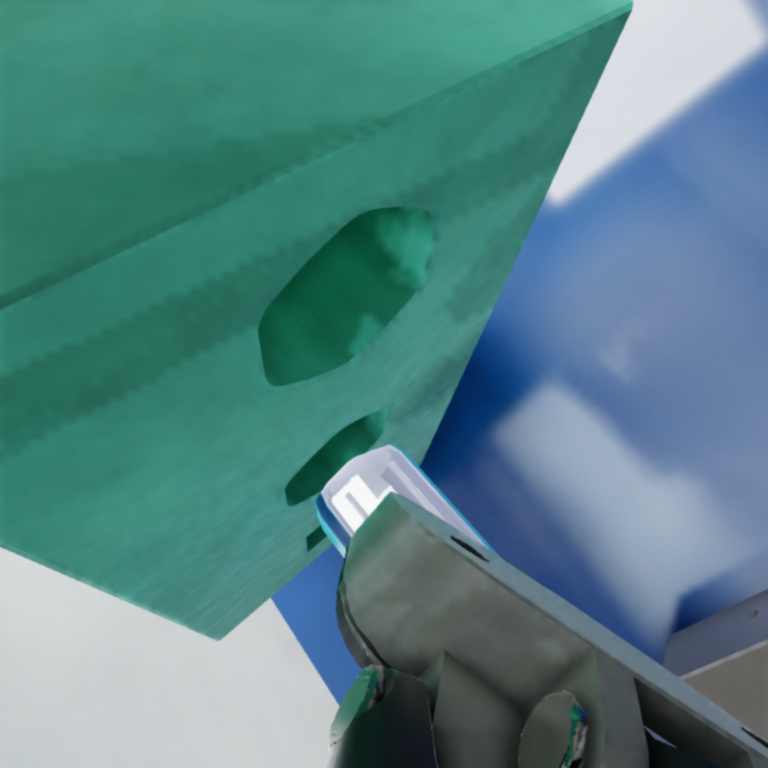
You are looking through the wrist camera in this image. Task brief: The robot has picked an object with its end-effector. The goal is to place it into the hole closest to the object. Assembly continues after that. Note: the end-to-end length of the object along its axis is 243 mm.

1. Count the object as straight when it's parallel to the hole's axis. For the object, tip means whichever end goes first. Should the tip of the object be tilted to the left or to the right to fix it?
The tip should be tilted to the left.
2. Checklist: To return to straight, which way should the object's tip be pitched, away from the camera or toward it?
The tip should be pitched 6° toward the camera.
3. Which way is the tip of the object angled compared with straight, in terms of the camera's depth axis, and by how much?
Away from the camera, 6°
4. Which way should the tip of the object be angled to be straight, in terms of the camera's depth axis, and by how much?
Toward the camera, 6°
